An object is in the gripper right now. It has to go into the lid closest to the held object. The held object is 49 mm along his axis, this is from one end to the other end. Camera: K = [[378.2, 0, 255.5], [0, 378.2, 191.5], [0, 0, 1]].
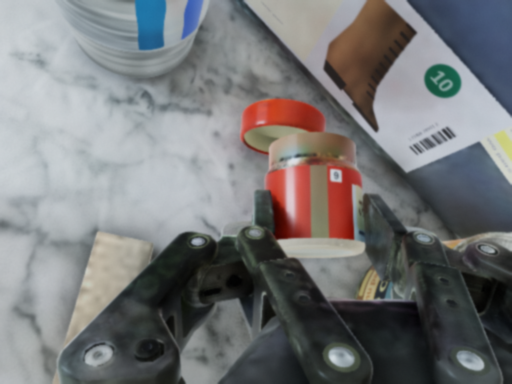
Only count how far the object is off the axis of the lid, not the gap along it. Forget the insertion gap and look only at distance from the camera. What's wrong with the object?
Too close to the camera.
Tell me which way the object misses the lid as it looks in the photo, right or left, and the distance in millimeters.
Right, 15.0 millimeters
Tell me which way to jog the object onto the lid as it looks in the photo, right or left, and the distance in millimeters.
Left, 15.0 millimeters
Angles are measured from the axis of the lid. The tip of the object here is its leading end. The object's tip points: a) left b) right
a
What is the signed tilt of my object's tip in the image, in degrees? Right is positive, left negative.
-4°
